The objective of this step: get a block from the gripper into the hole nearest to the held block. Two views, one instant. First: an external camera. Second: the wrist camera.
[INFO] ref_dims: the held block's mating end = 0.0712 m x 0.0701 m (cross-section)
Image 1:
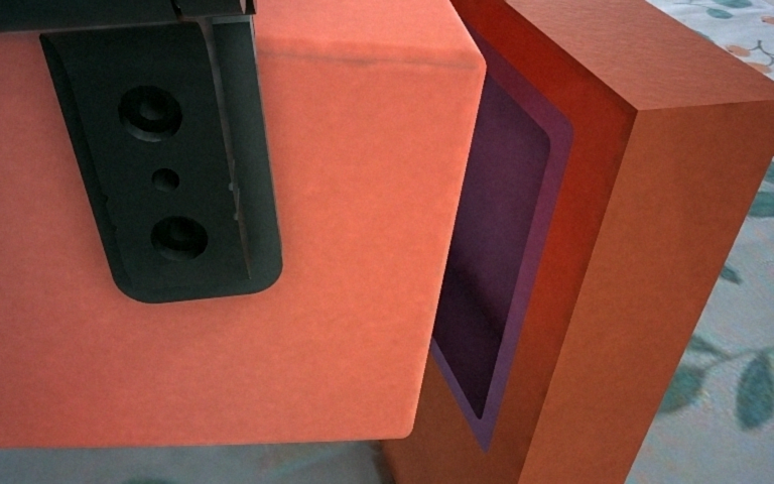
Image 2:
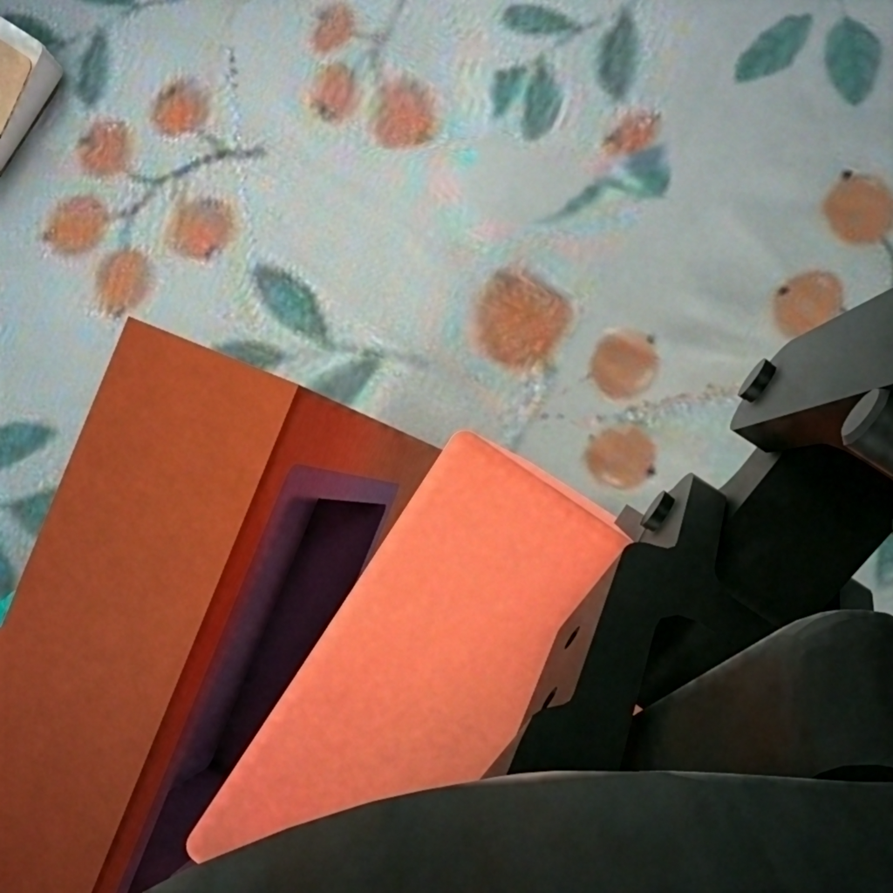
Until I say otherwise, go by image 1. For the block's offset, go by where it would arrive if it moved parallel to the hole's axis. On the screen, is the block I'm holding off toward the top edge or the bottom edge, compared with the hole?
top
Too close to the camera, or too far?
Too close.
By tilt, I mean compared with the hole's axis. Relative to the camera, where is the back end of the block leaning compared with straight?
Away from the camera
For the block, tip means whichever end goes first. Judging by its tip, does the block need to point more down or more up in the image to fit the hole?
up
